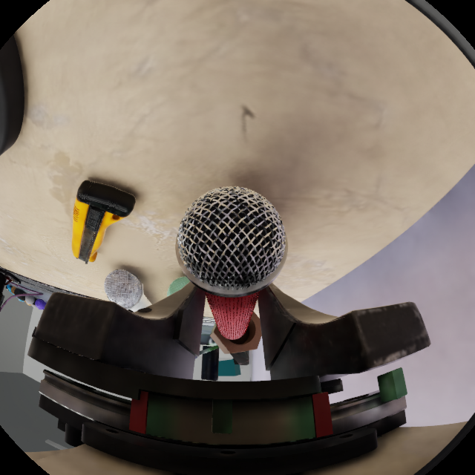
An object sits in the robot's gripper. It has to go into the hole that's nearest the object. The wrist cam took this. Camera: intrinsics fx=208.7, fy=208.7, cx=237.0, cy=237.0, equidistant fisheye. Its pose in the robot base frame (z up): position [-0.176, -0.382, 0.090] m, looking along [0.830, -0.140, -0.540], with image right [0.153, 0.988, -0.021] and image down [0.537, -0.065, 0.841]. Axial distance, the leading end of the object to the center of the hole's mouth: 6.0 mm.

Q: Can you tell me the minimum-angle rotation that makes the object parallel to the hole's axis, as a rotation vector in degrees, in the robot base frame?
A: [1, 2, -12]

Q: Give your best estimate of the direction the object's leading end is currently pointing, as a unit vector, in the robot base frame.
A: [0.98, -0.17, 0.04]

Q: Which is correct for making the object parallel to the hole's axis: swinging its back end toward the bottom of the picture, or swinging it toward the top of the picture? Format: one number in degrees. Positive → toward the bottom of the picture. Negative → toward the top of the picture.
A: 2.6

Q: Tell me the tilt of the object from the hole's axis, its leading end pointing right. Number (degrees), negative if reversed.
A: 11.6

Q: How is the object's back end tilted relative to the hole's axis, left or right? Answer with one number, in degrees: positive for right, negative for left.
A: -11.6

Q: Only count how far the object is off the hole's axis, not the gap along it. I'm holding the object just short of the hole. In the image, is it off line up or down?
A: up

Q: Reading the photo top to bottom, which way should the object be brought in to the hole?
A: Toward the bottom
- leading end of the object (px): (232, 326)
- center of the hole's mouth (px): (240, 328)
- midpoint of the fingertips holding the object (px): (232, 273)
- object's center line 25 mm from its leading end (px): (232, 322)
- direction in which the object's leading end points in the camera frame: [-0.02, 0.57, 0.82]
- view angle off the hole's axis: 15.3°
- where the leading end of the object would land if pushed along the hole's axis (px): (231, 326)
